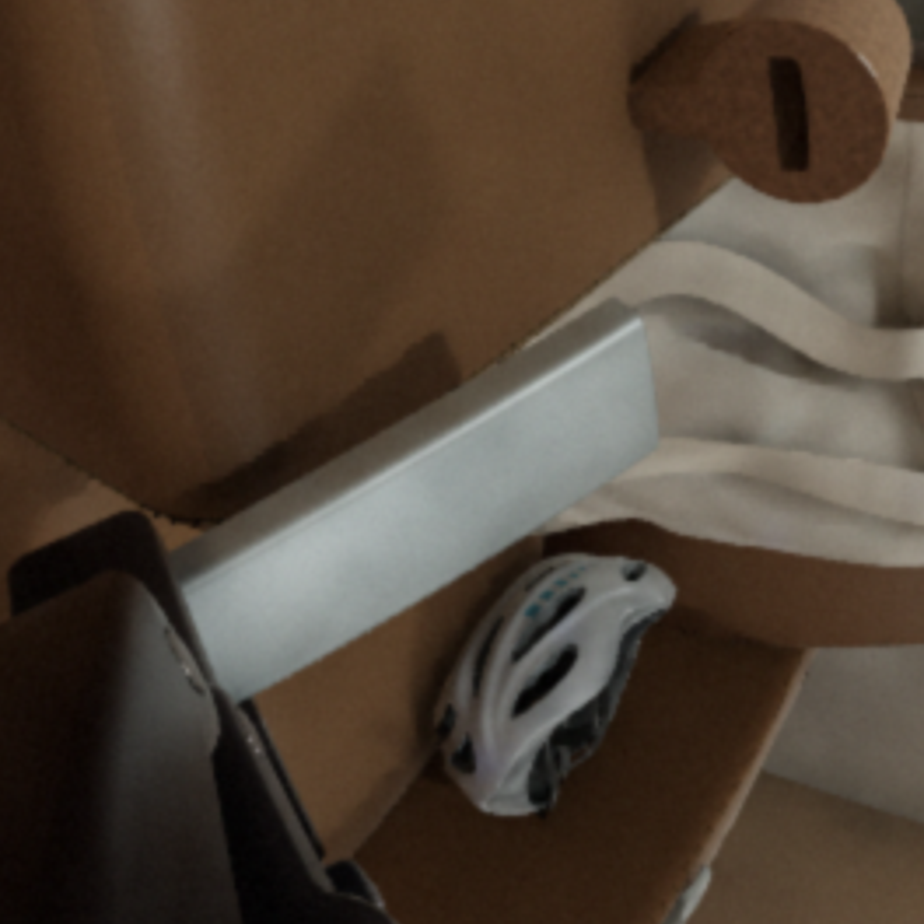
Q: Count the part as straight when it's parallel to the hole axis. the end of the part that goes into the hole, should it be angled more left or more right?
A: left
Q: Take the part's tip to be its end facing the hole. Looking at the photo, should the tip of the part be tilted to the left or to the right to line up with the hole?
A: To the left.
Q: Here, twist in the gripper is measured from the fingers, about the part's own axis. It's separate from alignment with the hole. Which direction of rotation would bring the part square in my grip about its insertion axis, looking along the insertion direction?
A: Counterclockwise
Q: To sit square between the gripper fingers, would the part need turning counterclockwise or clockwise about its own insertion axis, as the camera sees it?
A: Counterclockwise
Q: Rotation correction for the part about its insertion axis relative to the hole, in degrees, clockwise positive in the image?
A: -4
